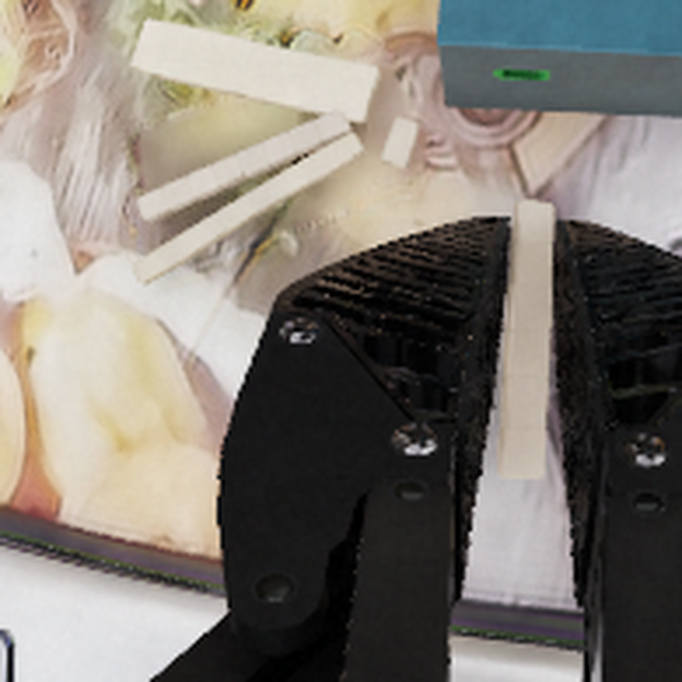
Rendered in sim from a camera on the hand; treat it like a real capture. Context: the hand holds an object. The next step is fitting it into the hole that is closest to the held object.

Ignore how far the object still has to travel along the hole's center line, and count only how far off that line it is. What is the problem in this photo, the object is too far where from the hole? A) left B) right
B
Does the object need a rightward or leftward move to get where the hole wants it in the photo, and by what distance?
Leftward, 2.8 mm
